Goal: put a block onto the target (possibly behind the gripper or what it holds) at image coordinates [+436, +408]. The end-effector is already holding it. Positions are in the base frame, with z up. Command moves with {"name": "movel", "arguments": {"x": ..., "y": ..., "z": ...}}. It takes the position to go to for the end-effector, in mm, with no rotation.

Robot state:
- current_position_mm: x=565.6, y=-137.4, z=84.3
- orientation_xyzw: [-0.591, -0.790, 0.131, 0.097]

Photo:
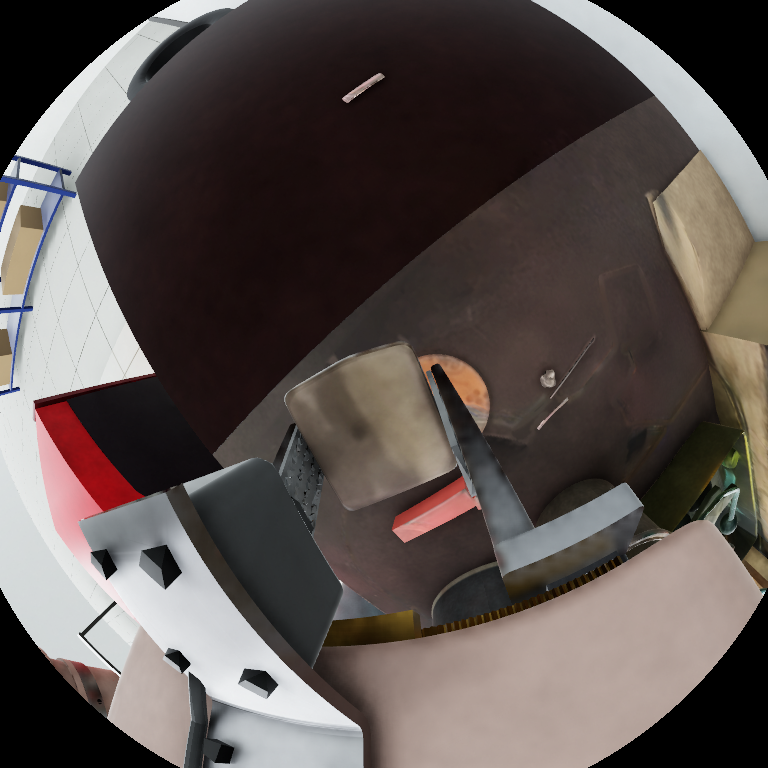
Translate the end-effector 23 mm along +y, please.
{"name": "movel", "arguments": {"x": 565.6, "y": -114.4, "z": 84.3}}

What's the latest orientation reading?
[-0.591, -0.790, 0.131, 0.097]
